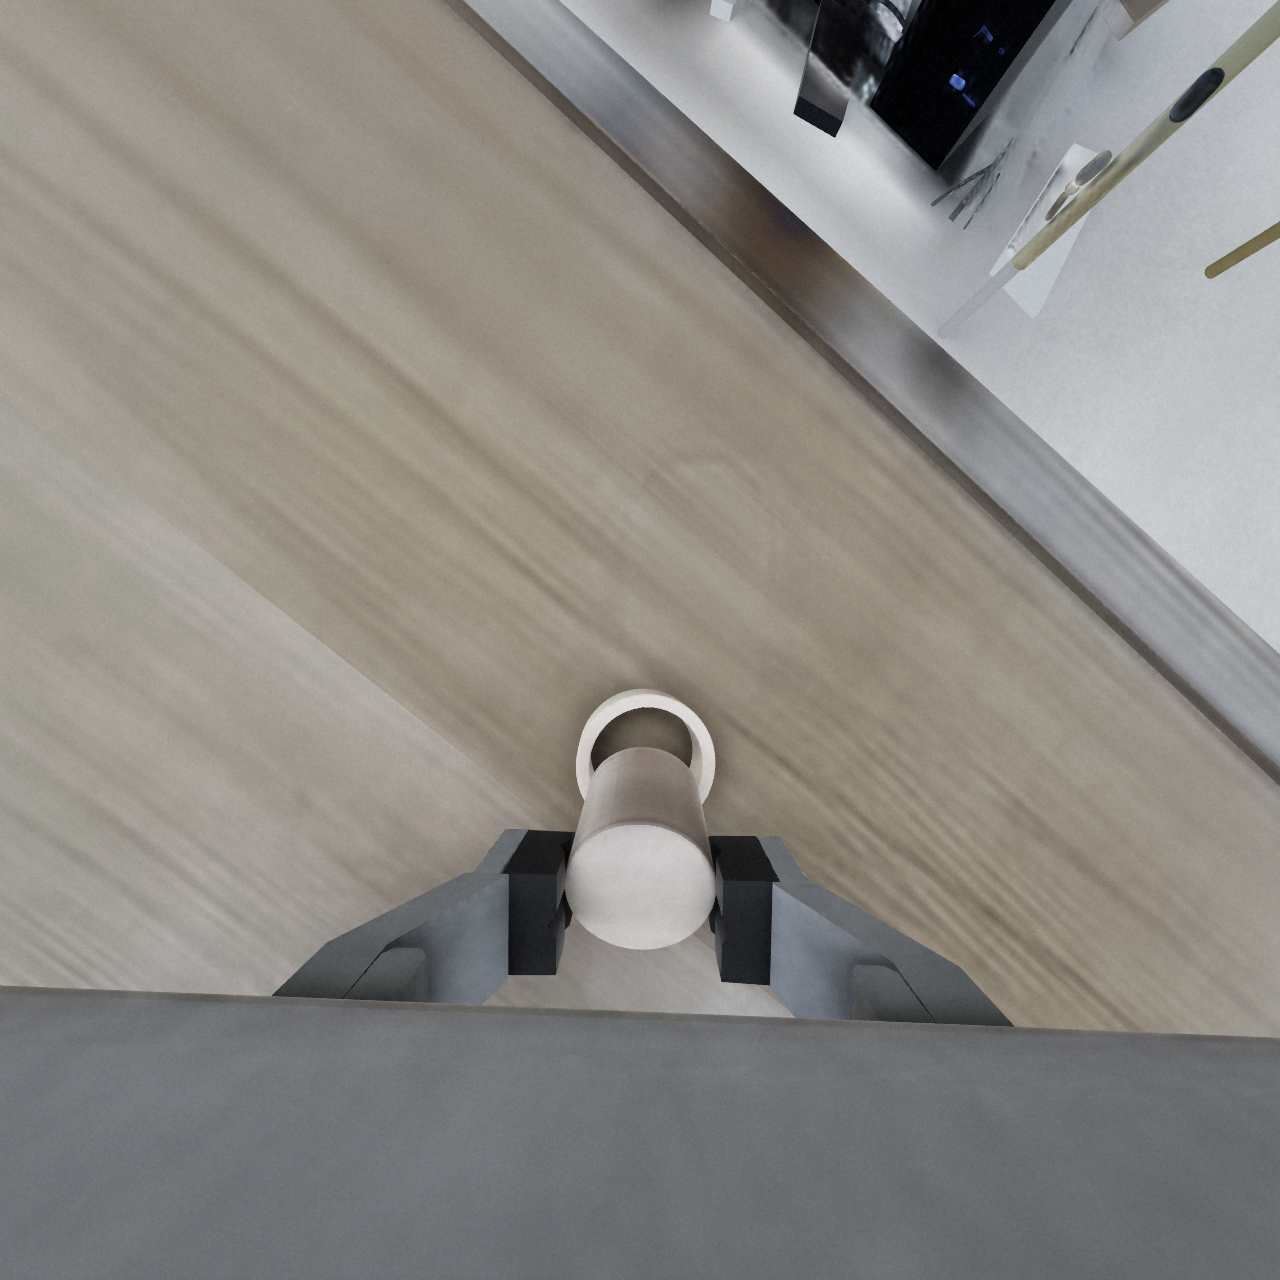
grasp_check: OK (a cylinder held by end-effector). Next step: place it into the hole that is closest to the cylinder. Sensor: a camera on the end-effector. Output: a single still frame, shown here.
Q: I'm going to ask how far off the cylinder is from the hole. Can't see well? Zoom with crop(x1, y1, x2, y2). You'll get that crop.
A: crop(510, 640, 790, 920)
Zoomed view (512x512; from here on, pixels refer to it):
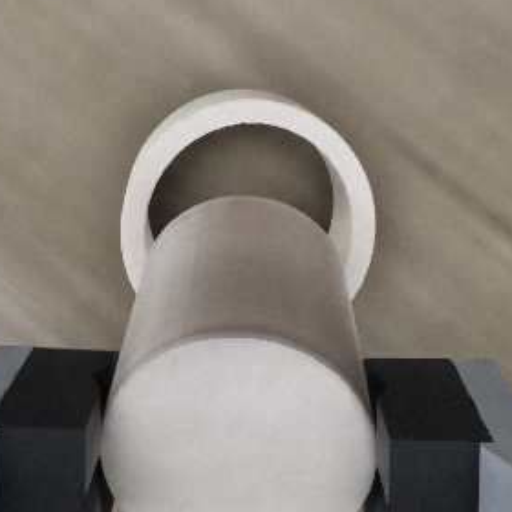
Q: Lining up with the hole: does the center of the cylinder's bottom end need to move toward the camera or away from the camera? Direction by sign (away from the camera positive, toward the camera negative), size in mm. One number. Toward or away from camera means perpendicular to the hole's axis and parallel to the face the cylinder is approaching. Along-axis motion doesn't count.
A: -5
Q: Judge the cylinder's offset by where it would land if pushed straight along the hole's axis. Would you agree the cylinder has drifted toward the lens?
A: No
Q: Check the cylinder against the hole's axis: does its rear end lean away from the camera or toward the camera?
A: Away
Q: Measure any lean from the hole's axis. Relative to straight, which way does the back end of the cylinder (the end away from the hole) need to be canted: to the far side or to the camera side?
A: Camera side
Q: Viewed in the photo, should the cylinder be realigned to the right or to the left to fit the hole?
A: Right
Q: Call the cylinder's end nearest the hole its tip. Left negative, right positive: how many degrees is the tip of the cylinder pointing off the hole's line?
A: 11°
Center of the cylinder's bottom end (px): (244, 285)
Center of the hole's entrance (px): (250, 229)
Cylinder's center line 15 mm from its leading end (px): (241, 360)
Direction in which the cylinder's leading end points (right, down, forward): [0.03, -0.22, 0.97]
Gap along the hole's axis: 8 mm
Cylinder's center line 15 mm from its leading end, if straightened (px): (256, 333)
